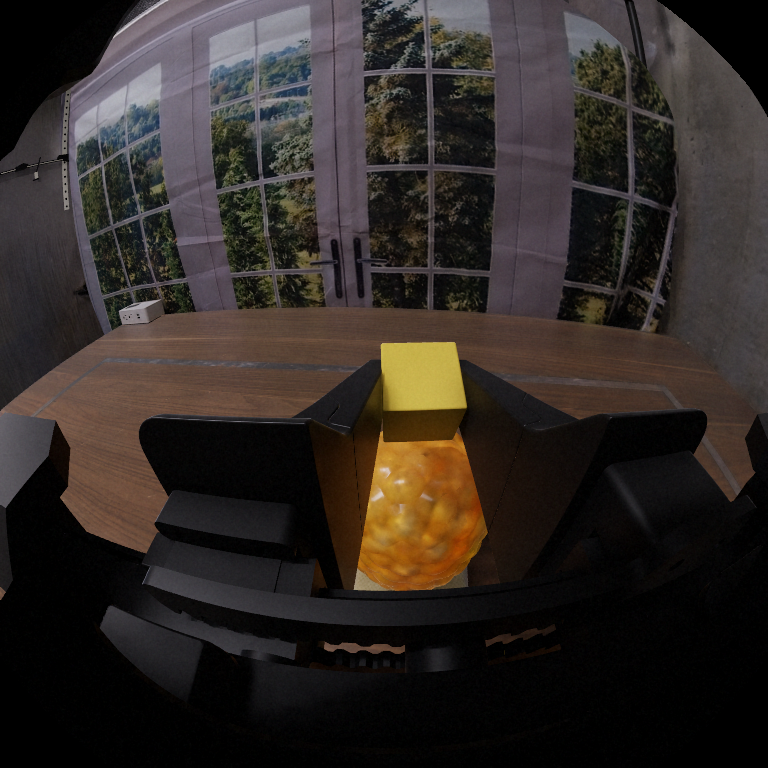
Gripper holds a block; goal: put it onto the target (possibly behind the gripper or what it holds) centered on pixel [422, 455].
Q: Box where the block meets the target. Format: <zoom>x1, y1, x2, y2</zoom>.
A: <zoom>330, 310, 540, 520</zoom>
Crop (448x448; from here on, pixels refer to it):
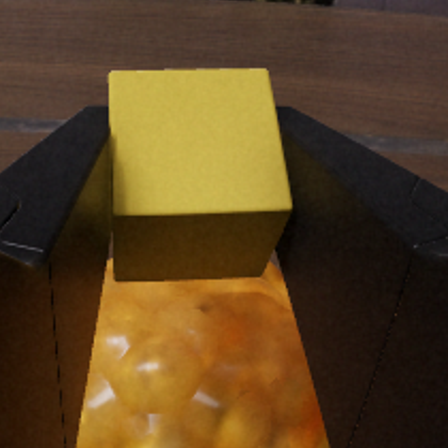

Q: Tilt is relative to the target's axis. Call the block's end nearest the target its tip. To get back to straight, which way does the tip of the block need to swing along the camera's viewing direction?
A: Toward the camera

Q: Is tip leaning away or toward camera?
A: away

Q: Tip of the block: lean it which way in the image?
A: Right

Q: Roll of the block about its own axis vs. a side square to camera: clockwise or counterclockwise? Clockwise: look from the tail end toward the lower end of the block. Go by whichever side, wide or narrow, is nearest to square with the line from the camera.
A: Counterclockwise

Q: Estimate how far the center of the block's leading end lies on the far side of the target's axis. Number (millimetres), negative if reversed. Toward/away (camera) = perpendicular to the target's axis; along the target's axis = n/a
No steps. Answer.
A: -9.1

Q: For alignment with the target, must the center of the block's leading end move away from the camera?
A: Yes

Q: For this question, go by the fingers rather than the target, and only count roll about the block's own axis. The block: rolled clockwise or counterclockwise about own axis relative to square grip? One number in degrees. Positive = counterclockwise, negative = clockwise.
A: 1.6

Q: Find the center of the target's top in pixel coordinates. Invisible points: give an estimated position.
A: [196, 310]

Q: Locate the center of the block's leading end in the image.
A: [183, 215]

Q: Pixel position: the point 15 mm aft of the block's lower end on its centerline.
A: [191, 170]

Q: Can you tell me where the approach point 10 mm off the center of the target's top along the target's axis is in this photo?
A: [198, 274]

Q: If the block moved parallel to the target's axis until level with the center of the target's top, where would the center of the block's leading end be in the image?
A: [178, 341]
